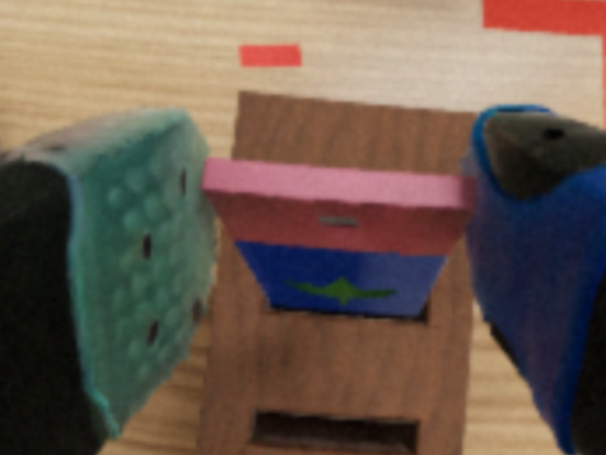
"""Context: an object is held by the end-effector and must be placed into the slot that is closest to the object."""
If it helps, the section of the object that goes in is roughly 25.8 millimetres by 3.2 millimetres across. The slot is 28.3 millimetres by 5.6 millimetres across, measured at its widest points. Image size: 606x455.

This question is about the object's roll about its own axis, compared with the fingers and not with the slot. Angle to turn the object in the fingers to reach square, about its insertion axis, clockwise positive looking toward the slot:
-6°
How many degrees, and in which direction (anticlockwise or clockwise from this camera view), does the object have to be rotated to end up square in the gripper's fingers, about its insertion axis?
6°, anticlockwise
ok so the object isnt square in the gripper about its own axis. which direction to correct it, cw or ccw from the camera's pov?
ccw
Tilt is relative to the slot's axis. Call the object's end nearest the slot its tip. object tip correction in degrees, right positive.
-4
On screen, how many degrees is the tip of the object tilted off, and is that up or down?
7°, down
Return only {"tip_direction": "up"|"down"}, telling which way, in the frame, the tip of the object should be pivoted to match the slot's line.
{"tip_direction": "up"}
